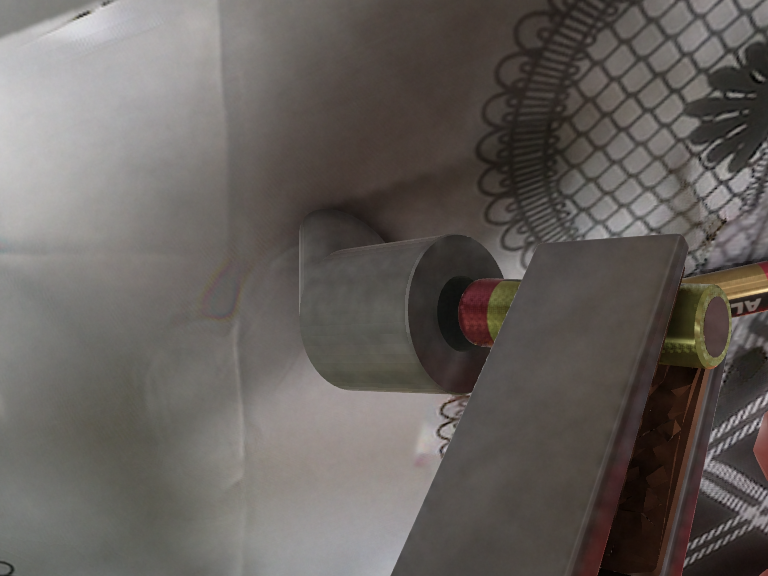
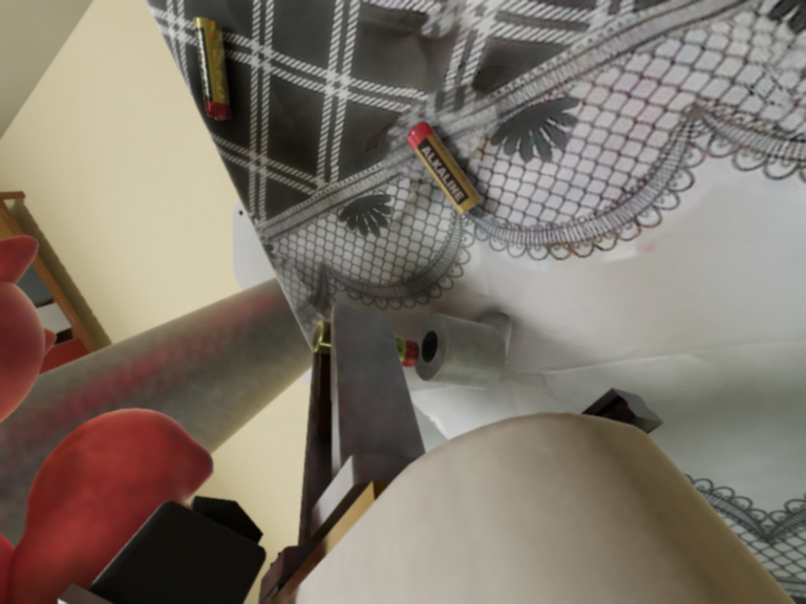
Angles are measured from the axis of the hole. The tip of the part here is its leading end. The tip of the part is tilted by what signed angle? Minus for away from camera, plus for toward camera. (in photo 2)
-5°

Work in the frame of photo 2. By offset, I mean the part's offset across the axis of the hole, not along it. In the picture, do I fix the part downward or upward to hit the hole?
Fix it upward in the picture.

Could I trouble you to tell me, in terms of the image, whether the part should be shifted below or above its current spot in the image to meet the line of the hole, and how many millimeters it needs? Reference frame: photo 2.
Above, 5.4 mm
